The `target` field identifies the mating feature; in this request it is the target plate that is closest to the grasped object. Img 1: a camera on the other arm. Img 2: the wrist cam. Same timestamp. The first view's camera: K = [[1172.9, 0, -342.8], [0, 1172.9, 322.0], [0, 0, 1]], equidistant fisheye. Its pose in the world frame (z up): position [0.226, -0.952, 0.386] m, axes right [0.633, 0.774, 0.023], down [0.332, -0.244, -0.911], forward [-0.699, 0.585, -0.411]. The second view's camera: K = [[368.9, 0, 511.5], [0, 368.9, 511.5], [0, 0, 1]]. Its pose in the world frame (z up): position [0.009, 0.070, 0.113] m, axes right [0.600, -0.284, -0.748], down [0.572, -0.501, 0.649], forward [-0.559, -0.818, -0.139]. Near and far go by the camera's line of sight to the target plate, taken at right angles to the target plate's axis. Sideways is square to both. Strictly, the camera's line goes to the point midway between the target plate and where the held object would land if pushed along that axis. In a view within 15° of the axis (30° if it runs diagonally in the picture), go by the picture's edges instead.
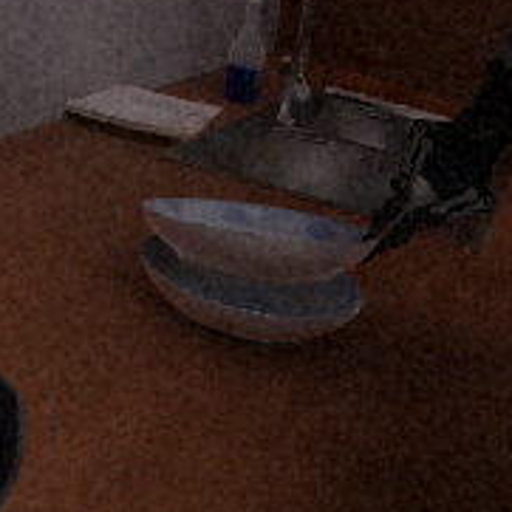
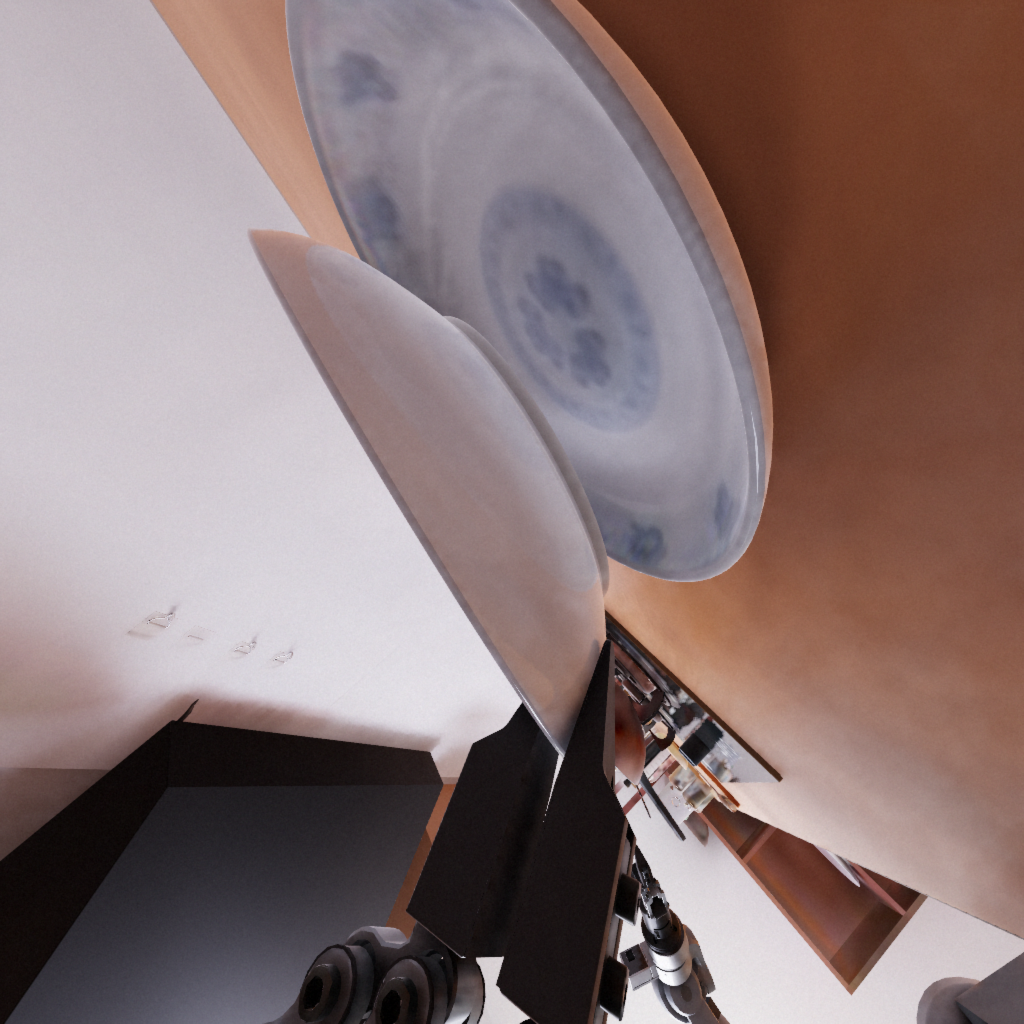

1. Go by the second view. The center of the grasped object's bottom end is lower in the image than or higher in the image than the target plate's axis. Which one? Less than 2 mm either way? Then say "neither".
Lower
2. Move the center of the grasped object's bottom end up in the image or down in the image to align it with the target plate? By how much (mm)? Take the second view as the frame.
30 mm up
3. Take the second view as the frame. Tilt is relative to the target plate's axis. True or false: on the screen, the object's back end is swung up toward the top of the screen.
True
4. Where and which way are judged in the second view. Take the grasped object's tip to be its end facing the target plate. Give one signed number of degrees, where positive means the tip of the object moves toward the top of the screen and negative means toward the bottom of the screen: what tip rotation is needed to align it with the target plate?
10
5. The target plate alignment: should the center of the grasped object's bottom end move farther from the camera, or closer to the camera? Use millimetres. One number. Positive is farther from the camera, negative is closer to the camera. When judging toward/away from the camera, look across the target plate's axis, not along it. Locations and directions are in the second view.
-14
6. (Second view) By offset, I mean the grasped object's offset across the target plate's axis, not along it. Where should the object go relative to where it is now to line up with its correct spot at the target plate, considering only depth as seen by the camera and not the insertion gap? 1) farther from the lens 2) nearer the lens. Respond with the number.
2
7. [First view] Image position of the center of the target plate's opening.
[253, 270]
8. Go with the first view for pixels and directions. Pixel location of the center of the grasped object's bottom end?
[254, 268]
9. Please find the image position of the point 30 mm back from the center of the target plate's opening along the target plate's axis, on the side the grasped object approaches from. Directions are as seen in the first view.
[260, 237]
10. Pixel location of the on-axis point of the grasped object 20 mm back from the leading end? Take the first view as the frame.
[257, 244]
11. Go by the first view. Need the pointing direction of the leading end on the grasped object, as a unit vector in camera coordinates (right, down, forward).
[-0.03, 0.97, 0.25]
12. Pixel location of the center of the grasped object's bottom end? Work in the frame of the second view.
[514, 470]
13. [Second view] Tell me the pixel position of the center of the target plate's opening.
[498, 385]
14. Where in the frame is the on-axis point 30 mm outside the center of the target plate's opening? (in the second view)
[438, 433]
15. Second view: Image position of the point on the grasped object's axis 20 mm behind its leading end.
[474, 493]
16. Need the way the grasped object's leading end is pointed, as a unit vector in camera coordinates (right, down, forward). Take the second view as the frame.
[0.85, -0.51, 0.16]
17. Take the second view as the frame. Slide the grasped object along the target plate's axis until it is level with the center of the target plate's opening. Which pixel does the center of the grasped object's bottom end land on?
[536, 451]
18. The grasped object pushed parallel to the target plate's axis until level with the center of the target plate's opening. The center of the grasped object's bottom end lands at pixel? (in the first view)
[251, 282]
